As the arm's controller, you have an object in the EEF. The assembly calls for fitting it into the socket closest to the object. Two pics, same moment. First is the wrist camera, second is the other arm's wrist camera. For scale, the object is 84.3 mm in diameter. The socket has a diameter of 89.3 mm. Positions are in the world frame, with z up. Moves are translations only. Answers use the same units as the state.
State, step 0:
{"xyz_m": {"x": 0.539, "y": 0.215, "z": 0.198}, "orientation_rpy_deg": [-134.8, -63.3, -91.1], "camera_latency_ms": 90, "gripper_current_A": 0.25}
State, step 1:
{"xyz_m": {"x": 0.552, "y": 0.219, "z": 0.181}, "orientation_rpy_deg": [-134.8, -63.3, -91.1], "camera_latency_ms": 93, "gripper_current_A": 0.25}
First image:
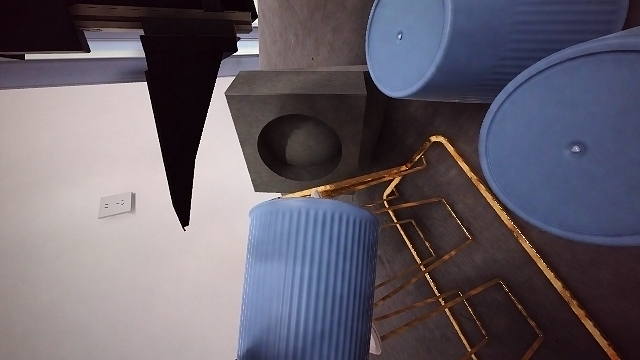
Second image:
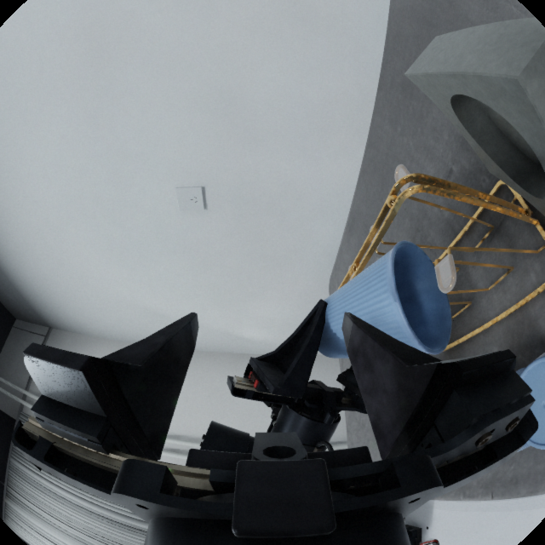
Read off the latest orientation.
[-134.8, -63.3, -91.1]
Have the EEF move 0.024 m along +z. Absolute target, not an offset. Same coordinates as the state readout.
{"x": 0.552, "y": 0.219, "z": 0.205}
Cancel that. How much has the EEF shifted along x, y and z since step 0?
{"x": 0.013, "y": 0.004, "z": -0.017}
